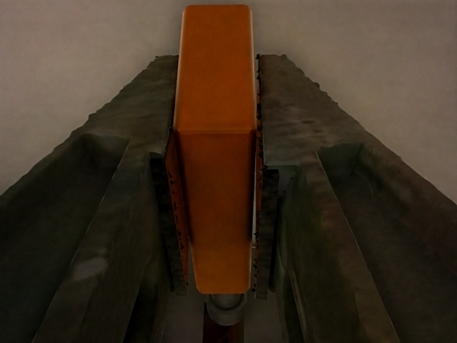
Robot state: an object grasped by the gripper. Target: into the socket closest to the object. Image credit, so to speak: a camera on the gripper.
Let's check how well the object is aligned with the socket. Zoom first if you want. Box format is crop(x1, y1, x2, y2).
crop(140, 163, 320, 343)
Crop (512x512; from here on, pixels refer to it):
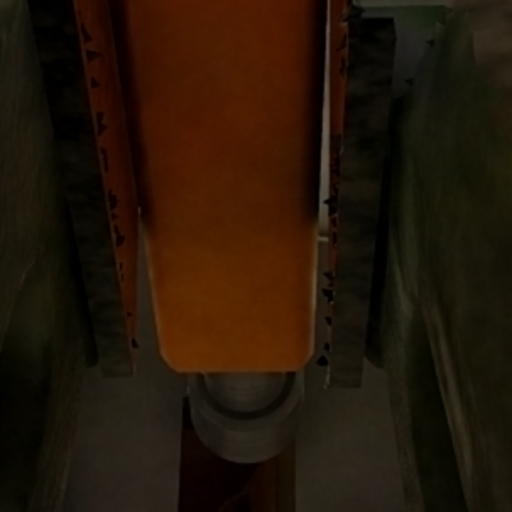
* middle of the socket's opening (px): (238, 459)
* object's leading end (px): (247, 411)
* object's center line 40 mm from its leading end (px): (233, 98)
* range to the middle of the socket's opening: 12.4 cm
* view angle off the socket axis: 26°
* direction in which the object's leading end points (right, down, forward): [0.01, 0.60, 0.80]
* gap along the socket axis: 12.8 mm
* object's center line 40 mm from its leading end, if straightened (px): (440, 92)
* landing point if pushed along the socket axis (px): (206, 479)
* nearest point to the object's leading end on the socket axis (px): (281, 391)

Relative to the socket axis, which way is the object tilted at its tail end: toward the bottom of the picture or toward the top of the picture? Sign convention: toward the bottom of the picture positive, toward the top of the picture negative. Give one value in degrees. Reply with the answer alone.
2

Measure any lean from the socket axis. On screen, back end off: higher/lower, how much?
Lower, 2°

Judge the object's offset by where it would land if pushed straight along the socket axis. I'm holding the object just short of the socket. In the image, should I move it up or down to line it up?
up

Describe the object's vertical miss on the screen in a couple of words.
Too far down

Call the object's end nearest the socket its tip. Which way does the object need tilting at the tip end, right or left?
Left
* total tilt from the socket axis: 16°
